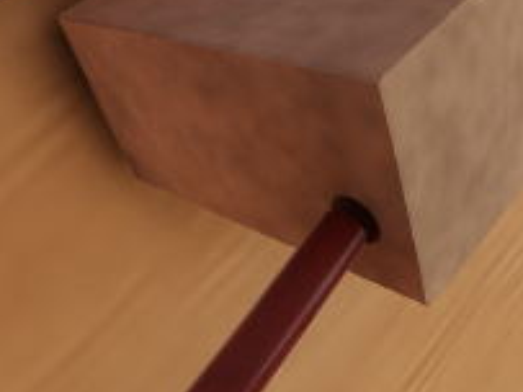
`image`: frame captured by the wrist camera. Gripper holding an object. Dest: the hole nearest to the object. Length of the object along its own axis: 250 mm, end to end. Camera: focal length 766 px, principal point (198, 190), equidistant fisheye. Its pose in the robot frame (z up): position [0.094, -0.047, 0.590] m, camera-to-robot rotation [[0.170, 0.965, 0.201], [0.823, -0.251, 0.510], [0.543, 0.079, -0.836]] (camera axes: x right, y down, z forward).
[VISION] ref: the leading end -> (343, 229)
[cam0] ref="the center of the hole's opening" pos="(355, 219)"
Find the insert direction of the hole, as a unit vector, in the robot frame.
[-0.39, 0.92, 0.00]
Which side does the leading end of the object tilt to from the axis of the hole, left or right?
Left
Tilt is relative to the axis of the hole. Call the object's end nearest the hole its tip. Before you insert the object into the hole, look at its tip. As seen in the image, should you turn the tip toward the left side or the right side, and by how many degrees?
The right side, 7.0 degrees
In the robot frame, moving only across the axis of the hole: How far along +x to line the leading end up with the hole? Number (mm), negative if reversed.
0
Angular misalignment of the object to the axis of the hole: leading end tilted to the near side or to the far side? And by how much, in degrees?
Far side, 7.0 deg
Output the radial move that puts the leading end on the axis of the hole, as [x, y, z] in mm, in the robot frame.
[0.4, 0.2, -0.2]
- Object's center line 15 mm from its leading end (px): (281, 315)
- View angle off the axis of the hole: 59.9 deg
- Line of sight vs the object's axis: 54.2 deg
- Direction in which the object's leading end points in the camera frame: [0.58, -0.63, 0.52]
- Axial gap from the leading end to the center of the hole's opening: 2 mm
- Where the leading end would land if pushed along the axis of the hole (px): (355, 217)
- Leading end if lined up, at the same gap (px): (343, 231)
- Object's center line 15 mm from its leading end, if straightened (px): (264, 309)
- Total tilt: 9.9 deg
